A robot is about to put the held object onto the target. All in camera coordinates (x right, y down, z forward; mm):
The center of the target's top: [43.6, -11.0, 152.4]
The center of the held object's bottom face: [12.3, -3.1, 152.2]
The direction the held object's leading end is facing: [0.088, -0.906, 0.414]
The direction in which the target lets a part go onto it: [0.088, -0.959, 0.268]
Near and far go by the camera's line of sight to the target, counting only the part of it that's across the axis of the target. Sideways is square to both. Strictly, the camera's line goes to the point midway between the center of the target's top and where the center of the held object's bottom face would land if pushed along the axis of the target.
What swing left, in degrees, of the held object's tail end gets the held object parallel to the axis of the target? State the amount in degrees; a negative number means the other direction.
1.4

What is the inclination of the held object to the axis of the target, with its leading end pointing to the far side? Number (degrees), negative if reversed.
8.8

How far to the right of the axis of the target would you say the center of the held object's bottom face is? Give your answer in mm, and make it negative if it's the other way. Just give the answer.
-30
